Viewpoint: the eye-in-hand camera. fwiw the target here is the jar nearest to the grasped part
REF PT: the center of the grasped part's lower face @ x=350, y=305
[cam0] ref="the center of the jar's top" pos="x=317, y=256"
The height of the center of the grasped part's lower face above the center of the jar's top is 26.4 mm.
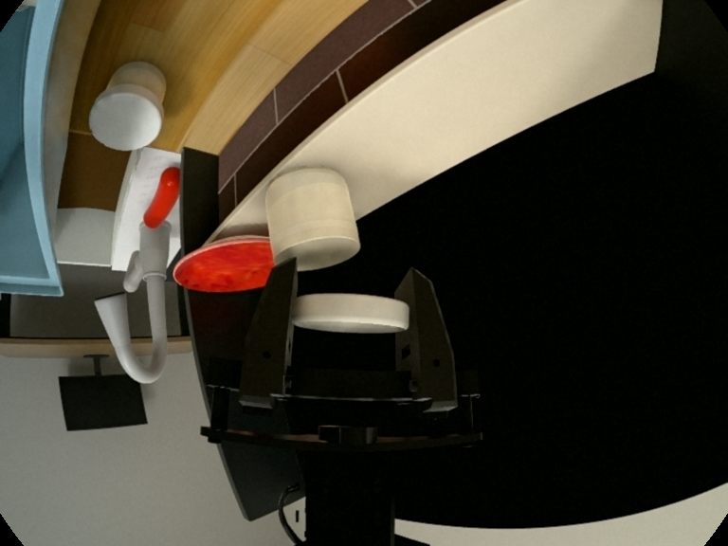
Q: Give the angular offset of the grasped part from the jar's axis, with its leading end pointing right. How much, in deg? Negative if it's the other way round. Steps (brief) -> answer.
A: Leading end at x=350, y=305
10 mm back along its center line: x=349, y=331
If it were straight, that would be at x=356, y=330
The difference has a component of 6.8 px left
At about 2.62 px/mm, that's 6.8 / 2.62 = 2.6 mm
Its tail end leans asin(2.6 / 10) = 15° that way, so its leading end points right
=> +15
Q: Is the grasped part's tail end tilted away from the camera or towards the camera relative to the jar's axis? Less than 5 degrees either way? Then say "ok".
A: ok
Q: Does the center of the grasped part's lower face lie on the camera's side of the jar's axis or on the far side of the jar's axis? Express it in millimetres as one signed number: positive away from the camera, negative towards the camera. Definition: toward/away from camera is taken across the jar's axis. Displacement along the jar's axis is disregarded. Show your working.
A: Leading end at x=350, y=305, jar at x=317, y=256
Gap along the axis ≈ 26.4 mm
Pushed straight on, it lands at x=336, y=243
Its miss has a component of 9.0 px towards the camera
Scale that way ≈ 0.81 px/mm
Offset = 9.0 / 0.81 = 11.1 mm
=> -11.1
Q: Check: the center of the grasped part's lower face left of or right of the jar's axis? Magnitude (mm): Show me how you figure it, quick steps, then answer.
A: Leading end at x=350, y=305, jar at x=317, y=256
Gap along the axis ≈ 26.4 mm
Pushed straight on, it lands at x=336, y=243
Its miss has a component of 21.6 px right
Scale that way ≈ 2.34 px/mm
Offset = 21.6 / 2.34 = 9.2 mm
=> right, 9.2 mm
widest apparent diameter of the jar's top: 88 px
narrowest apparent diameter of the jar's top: 29 px
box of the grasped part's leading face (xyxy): [292, 293, 408, 314]
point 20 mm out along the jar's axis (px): x=326, y=299
